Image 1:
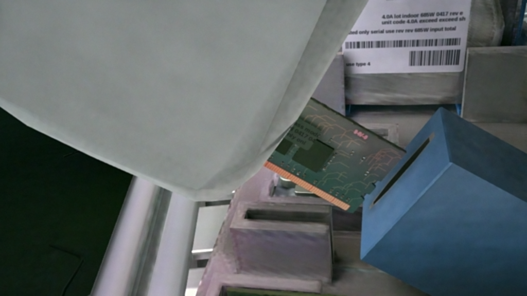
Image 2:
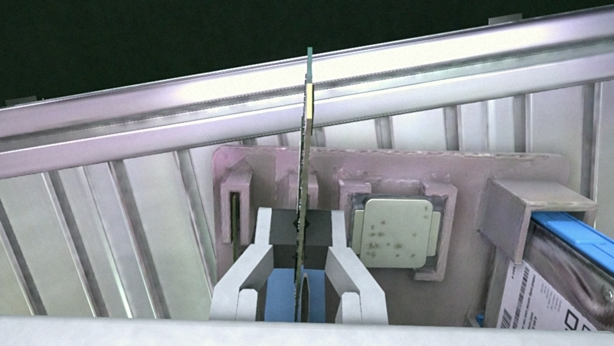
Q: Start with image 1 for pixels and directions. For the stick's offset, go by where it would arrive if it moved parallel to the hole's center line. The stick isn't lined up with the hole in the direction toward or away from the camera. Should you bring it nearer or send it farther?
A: Farther
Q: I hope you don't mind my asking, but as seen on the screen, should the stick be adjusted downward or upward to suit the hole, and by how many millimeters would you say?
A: Upward, 6.4 mm
